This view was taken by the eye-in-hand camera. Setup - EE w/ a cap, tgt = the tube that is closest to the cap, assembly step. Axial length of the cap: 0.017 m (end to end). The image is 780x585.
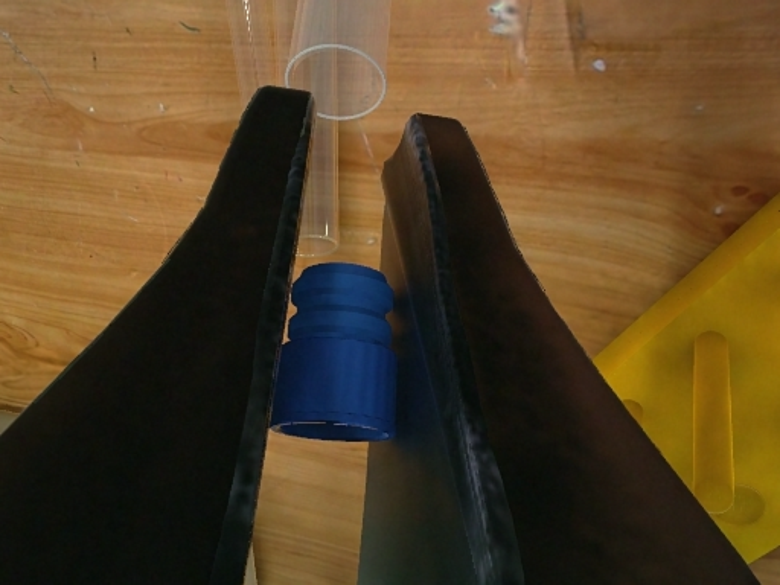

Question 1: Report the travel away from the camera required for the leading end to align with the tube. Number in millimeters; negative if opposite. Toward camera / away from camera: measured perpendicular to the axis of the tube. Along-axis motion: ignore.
-3.9
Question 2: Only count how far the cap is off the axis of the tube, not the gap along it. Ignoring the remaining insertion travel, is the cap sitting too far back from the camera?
Yes.
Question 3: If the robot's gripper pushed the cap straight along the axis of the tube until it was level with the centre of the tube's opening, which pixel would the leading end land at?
(358, 110)
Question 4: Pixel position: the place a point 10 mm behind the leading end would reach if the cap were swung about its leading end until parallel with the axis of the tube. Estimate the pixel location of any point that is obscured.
(336, 361)
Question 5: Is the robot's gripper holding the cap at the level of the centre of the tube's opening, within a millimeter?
No
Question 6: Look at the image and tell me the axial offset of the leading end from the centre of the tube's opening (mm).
24.3
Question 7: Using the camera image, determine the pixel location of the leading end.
(343, 277)
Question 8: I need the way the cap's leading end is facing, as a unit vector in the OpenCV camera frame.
[0.05, -0.95, 0.32]
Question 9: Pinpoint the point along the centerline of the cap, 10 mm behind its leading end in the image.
(337, 367)
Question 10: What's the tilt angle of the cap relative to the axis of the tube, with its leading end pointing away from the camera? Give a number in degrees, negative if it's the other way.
-12
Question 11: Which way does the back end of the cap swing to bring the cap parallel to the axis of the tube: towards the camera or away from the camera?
Towards
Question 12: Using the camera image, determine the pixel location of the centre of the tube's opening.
(335, 84)
